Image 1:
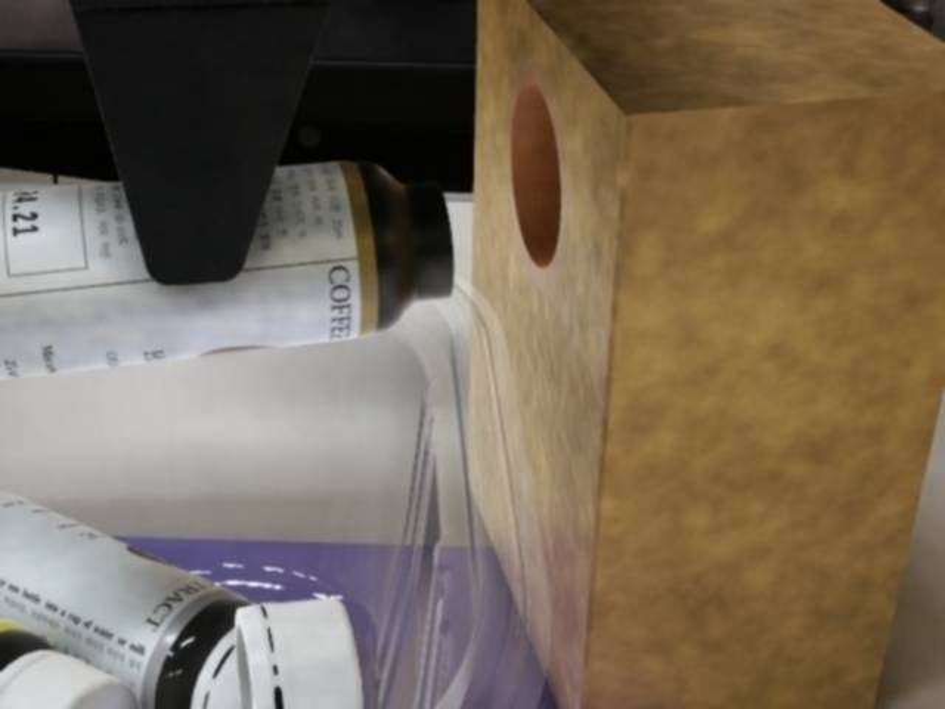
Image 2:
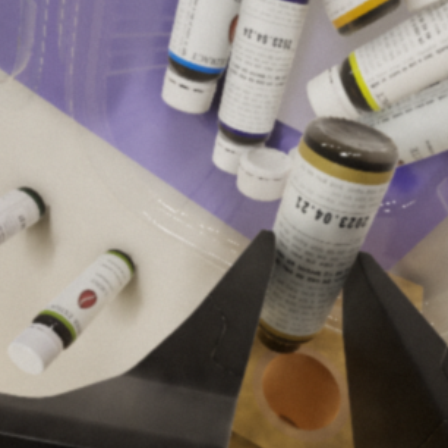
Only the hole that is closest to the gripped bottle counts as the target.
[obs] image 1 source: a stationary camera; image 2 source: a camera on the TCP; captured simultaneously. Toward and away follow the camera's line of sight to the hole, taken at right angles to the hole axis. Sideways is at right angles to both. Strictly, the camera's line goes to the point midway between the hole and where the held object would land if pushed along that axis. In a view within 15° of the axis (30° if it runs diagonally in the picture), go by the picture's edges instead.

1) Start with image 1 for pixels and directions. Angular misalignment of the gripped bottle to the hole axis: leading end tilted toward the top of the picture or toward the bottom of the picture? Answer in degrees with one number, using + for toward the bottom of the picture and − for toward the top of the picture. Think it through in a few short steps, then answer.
Leading end at (441, 240)
50 mm back along its center line: (61, 279)
If it were straight, that would be at (60, 274)
The difference has a component of 4.9 px toward the bottom of the picture
At about 7.81 px/mm, that's 4.9 / 7.81 = 0.6 mm
Its rear end leans asin(0.6 / 50) = 1° that way, so its leading end points toward the top of the picture
=> -1
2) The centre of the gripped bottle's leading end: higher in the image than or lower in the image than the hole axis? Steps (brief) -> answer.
Leading end at (441, 240), hole at (534, 176)
Gap along the axis ≈ 16.7 mm
Pushed straight in, it lands at (559, 229)
Its miss has a component of 55.3 px toward the bottom of the picture
Scale that way ≈ 7.12 px/mm
Offset = 55.3 / 7.12 = 7.8 mm
=> Lower
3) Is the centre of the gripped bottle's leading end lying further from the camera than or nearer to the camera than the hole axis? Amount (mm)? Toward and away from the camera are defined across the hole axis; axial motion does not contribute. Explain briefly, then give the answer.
Image 1: leading end at (441, 240), hole at (534, 176)
Image 2: leading end at (280, 332), hole at (301, 388)
Let g be the gap along the axis, d the offset away from image 1's camera, and s the offset downward in image 1
s ≈ 7.8 mm
In image 1 it looks 13.2 mm out along the axis: 0.97 g + 0.26 d = 13.2
In image 2 it looks -13.2 mm across the axis (right is positive): 0.87 d - 0.5 s = -13.2
Solving: g = 16.5 mm, d = -10.7 mm
=> Nearer, 10.7 mm
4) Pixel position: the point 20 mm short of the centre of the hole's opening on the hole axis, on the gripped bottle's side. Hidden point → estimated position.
(398, 187)
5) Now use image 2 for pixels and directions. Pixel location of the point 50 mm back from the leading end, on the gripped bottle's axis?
(328, 203)
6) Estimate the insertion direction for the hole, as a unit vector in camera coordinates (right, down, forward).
[-0.22, 0.83, 0.51]
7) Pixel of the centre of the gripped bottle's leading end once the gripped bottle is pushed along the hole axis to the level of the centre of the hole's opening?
(268, 364)
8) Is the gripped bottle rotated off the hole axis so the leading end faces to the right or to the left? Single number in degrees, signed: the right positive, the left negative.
0
